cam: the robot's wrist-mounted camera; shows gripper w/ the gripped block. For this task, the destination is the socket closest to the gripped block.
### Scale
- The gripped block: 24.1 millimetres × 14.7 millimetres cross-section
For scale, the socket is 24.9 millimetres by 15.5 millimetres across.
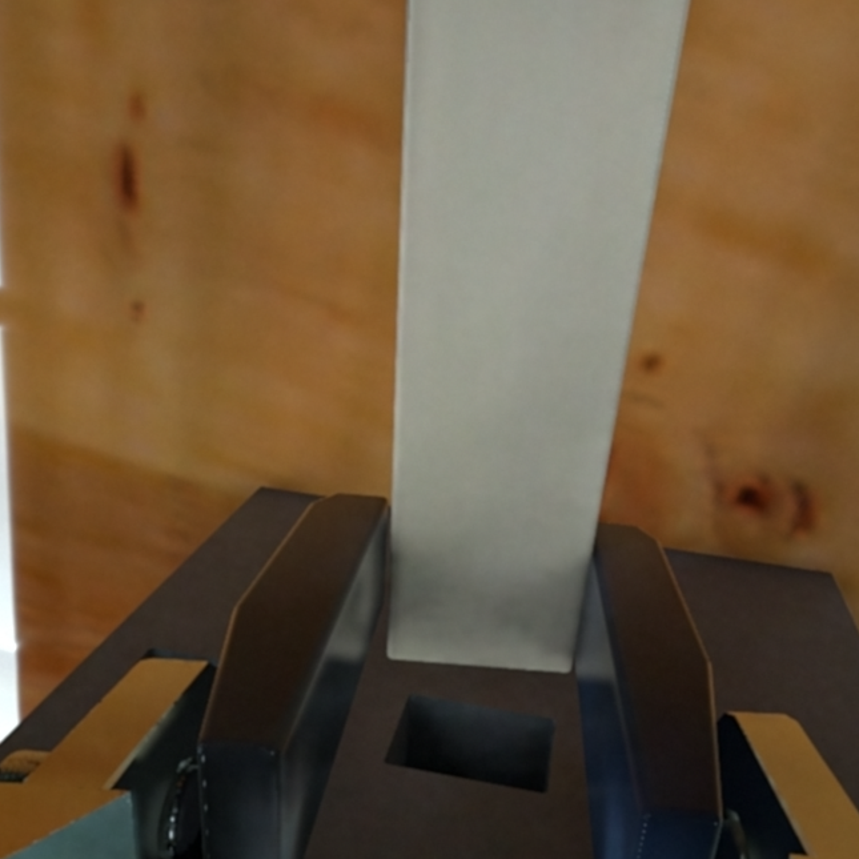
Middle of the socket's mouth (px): (473, 740)
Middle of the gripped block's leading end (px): (480, 632)
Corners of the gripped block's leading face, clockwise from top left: (400, 595), (562, 608), (571, 675), (386, 660)
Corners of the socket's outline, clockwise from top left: (409, 693), (555, 719), (547, 794), (382, 763)
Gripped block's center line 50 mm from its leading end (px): (518, 260)
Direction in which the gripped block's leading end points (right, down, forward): [-0.09, 0.88, 0.46]
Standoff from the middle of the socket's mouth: 24 mm
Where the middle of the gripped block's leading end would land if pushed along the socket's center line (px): (468, 756)
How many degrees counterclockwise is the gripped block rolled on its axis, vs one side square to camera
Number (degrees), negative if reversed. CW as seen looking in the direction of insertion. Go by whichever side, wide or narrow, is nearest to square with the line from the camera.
+2.1
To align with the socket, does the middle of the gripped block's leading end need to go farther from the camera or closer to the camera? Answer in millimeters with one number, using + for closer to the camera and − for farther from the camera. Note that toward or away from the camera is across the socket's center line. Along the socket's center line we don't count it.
-3
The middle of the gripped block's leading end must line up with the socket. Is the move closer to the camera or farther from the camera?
Farther
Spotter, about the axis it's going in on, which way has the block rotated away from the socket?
Counterclockwise
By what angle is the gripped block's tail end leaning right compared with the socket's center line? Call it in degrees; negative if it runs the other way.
+0.3
